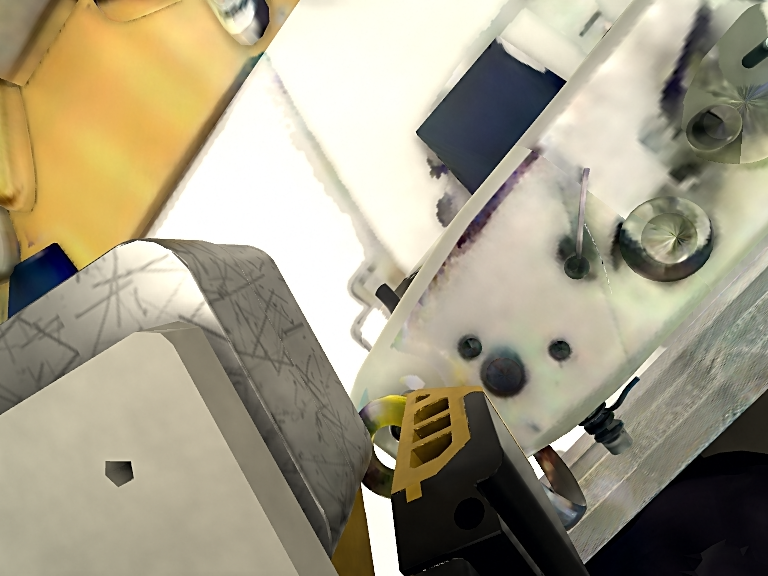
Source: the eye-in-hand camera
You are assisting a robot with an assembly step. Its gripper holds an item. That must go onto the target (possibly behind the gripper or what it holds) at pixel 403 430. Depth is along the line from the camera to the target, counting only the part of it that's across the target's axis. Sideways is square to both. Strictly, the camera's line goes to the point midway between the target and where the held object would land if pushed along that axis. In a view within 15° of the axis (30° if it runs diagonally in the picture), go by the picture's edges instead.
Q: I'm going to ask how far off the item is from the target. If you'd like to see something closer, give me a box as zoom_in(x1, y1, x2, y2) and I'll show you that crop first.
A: zoom_in(310, 360, 470, 520)
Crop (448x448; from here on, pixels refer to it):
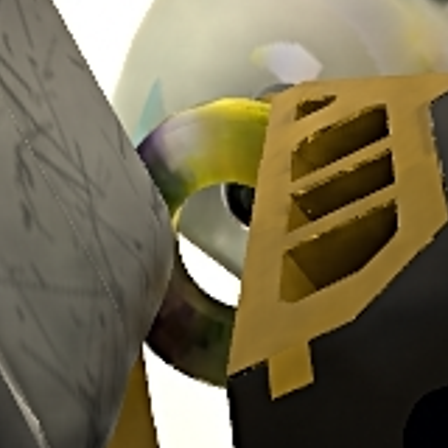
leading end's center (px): (239, 237)
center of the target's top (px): (260, 197)
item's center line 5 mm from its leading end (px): (232, 252)
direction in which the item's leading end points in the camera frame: [0.21, -0.03, 0.98]
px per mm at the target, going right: 7.3
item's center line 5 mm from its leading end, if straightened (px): (232, 252)
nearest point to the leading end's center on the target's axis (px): (249, 221)
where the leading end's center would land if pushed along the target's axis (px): (251, 212)
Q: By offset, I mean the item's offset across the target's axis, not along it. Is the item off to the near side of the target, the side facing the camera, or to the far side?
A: far
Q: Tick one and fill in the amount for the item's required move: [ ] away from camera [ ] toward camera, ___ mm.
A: Toward camera, 2.5 mm
